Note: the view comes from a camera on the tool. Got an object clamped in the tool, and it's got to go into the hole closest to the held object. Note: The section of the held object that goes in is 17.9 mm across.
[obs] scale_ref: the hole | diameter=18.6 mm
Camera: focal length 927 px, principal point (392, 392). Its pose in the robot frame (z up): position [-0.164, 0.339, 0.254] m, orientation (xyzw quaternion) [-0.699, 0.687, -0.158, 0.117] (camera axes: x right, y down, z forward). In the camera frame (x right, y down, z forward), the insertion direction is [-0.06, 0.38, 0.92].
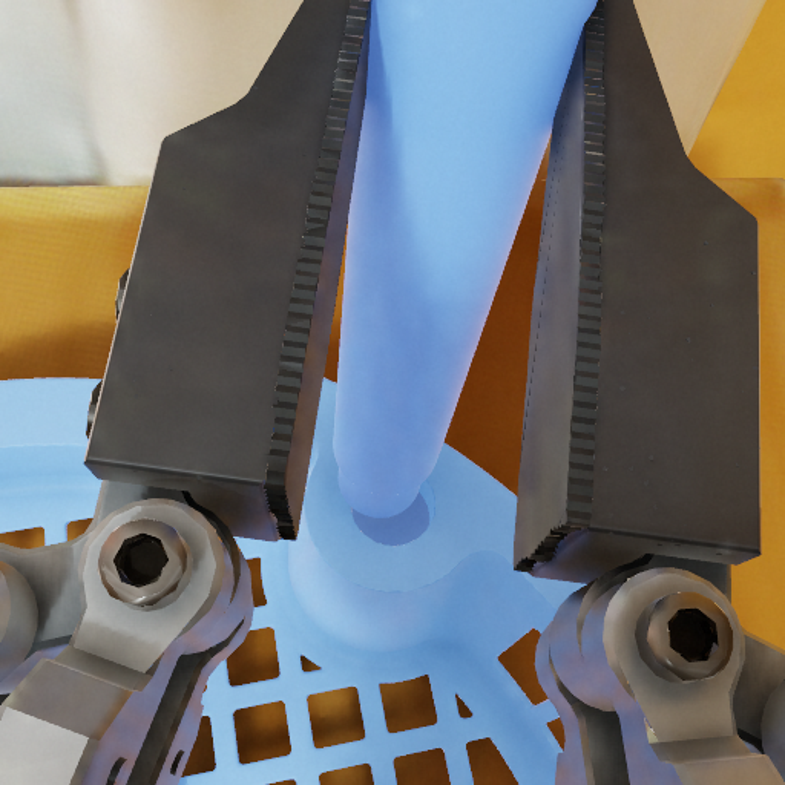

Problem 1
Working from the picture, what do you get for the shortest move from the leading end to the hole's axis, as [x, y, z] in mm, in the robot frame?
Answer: [-4.2, -3.3, 0.0]
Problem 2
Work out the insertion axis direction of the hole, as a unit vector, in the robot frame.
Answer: [0.00, 0.00, -1.00]
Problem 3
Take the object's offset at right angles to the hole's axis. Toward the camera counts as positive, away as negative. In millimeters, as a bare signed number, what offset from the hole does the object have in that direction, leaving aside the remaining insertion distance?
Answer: -4
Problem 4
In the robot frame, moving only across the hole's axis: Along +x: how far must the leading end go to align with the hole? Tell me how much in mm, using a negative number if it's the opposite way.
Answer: -4
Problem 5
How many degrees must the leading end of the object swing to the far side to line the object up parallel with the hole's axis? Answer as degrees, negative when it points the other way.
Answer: 3
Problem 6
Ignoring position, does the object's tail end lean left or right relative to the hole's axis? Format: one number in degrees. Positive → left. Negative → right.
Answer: -1
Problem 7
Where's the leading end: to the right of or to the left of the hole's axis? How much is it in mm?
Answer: Left, 4 mm
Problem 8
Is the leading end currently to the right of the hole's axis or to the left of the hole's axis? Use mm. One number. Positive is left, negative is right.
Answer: 4
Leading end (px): (378, 480)
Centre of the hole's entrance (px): (392, 503)
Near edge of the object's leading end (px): (371, 518)
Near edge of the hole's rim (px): (385, 544)
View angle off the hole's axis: 16 deg
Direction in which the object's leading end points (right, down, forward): [-0.08, 0.43, 0.90]
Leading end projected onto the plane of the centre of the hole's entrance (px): (378, 484)
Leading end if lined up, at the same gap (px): (393, 498)
